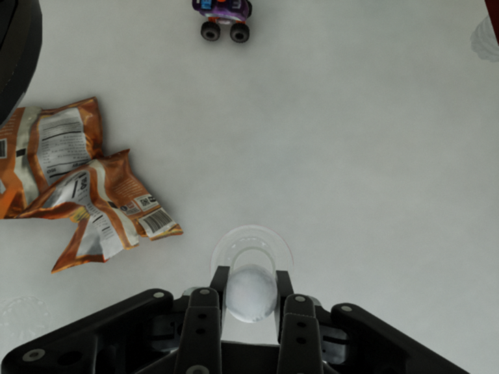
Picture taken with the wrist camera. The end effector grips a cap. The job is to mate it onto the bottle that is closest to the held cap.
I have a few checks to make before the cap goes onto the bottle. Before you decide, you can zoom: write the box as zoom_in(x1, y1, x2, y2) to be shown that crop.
zoom_in(210, 230, 330, 350)
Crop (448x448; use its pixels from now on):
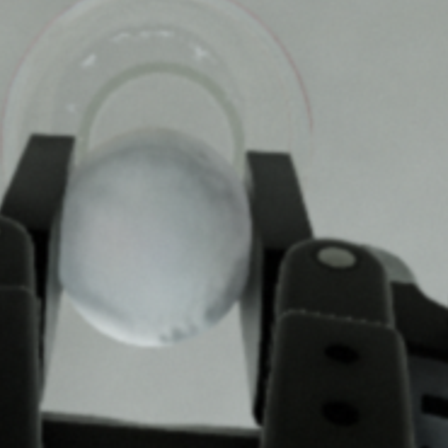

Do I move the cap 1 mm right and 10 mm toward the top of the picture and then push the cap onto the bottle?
No. Swing the cap's rear end 12.8 deg toward the top of the picture, pivoting on its leading end. Then make that move, and guide it straight on.

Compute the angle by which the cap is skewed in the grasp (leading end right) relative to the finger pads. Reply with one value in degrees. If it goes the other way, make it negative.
+0.8
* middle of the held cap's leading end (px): (154, 222)
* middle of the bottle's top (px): (160, 149)
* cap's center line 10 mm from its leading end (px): (152, 246)
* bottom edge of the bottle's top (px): (161, 225)
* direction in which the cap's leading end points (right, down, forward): [0.03, 0.01, 1.00]
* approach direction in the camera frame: [0.01, 0.23, 0.97]

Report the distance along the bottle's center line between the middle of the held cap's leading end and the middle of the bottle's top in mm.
Unclear when looking along the axis: about 3 to 22 mm. A look from the side would settle it.
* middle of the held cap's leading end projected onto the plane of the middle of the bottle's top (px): (154, 216)
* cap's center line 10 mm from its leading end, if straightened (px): (153, 229)
